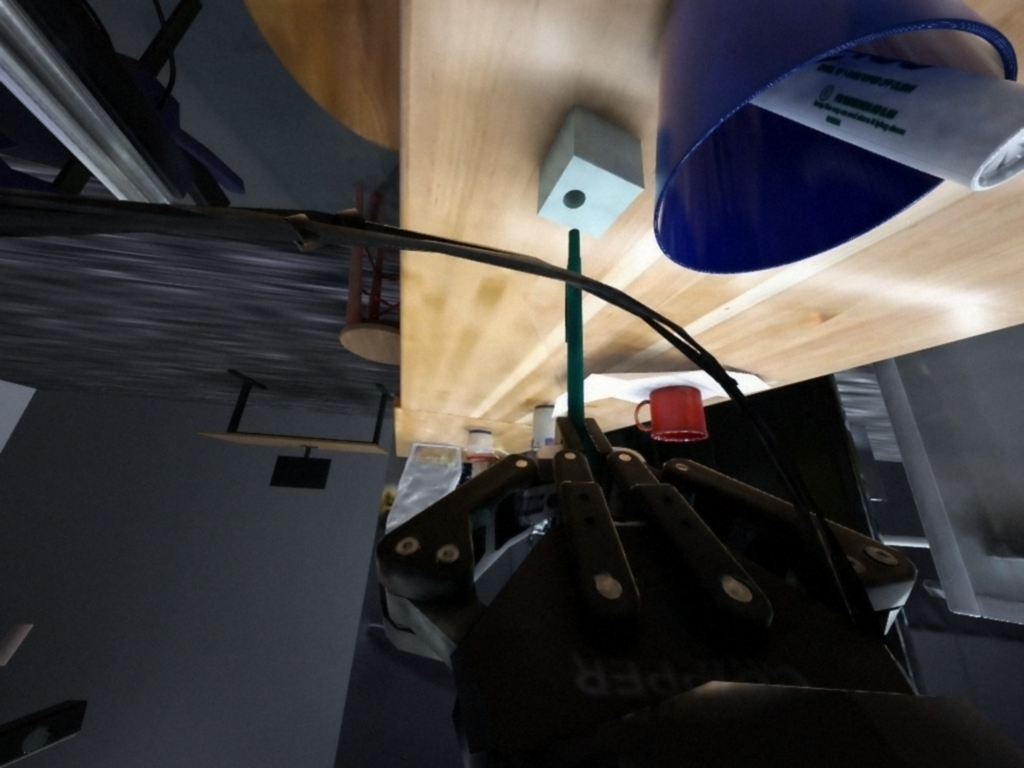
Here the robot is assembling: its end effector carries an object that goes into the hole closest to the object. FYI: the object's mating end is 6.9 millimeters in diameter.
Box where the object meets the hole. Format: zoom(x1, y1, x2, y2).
zoom(520, 140, 650, 270)
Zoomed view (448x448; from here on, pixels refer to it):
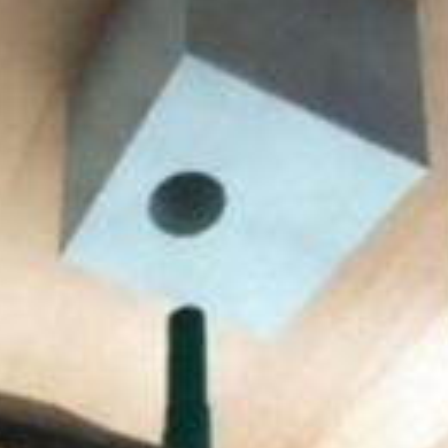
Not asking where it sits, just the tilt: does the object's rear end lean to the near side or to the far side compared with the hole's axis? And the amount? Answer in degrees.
9.9° to the far side
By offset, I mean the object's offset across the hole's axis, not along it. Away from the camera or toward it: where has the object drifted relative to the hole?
Away from it
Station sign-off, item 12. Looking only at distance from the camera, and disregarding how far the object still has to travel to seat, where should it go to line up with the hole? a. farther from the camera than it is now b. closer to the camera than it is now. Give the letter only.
b
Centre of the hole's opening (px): [186, 205]
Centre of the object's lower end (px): [186, 315]
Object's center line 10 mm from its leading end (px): [186, 374]
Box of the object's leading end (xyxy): [166, 303, 205, 326]
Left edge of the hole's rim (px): [147, 208]
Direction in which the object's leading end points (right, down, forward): [0.02, -0.99, 0.16]
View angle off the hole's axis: 42.1°
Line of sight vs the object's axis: 56.3°
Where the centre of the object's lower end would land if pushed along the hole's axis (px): [187, 214]
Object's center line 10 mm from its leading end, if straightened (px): [185, 367]
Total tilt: 9.9°
